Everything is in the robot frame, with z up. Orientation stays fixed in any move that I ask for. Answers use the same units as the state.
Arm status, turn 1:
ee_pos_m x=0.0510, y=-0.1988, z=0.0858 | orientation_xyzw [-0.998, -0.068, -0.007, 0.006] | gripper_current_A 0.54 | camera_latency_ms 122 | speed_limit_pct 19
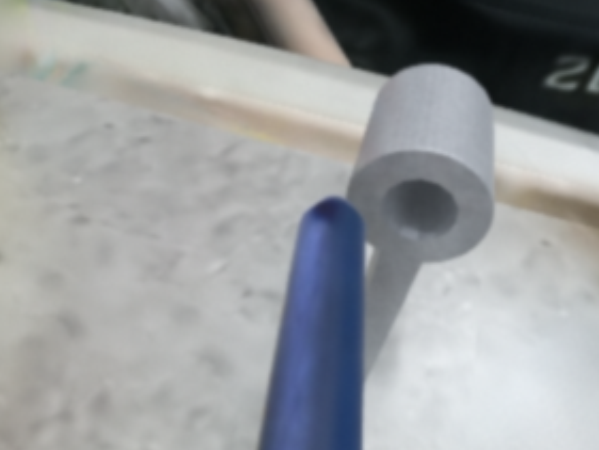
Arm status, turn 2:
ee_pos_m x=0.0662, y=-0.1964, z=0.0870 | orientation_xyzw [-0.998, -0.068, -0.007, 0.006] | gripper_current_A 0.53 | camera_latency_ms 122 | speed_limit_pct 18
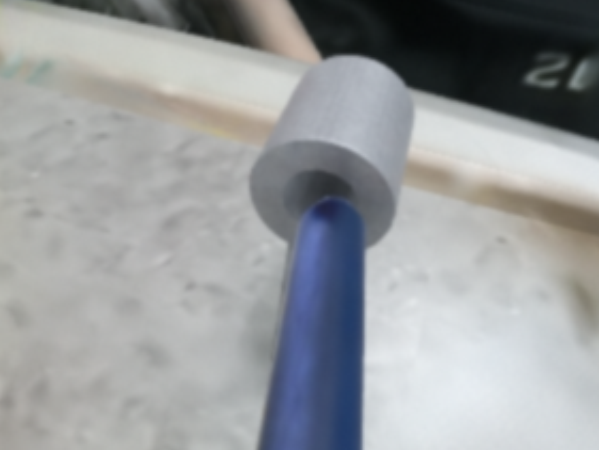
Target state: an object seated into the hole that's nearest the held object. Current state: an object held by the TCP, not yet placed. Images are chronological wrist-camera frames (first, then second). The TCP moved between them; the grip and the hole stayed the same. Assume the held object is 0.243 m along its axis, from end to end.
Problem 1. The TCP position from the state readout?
x=0.0662, y=-0.1964, z=0.0870
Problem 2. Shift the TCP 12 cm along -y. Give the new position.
x=0.0662, y=-0.3164, z=0.0870
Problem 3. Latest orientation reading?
[-0.998, -0.068, -0.007, 0.006]
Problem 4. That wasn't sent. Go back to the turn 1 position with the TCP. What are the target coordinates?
x=0.0510, y=-0.1988, z=0.0858
